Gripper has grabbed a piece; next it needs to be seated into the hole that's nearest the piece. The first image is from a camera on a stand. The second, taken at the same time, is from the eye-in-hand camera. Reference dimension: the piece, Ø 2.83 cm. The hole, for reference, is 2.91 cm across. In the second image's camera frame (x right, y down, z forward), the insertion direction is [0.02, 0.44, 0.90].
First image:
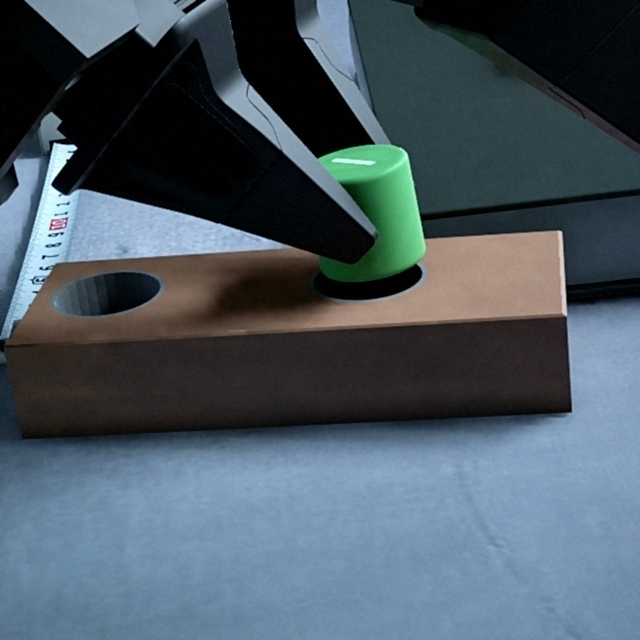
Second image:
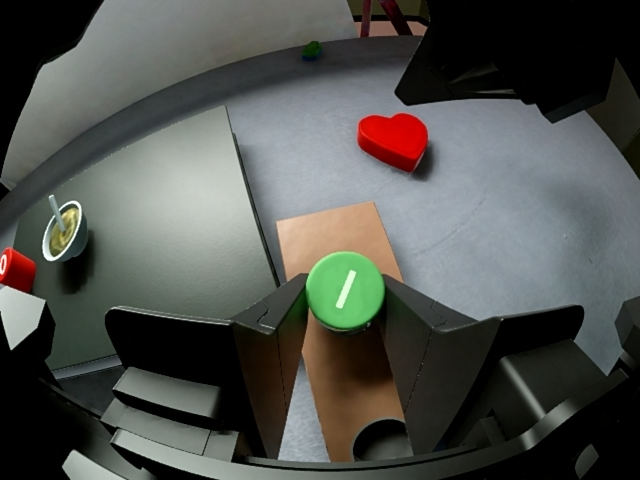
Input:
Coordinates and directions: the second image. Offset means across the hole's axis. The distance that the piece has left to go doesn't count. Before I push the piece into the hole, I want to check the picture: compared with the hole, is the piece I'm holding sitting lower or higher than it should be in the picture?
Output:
higher
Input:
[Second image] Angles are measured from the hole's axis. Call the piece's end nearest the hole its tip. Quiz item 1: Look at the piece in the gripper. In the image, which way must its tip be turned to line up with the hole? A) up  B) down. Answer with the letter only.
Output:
B
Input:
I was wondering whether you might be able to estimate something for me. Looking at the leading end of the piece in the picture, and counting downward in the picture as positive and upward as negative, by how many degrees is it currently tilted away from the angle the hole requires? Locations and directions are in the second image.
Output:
-5°
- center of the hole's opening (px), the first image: (367, 277)
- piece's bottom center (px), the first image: (373, 262)
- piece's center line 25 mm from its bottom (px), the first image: (355, 174)
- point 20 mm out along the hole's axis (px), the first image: (360, 207)
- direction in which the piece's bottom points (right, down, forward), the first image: [0.20, 0.90, 0.38]
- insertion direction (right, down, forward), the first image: [0.11, 0.90, 0.41]
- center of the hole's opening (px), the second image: (346, 303)
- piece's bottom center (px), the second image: (341, 300)
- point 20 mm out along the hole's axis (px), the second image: (350, 292)
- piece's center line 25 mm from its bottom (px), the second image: (345, 290)
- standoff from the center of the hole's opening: 3 mm
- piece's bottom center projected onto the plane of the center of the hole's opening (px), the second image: (340, 301)
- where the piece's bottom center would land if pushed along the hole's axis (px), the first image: (375, 273)
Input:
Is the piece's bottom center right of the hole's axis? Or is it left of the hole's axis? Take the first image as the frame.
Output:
right
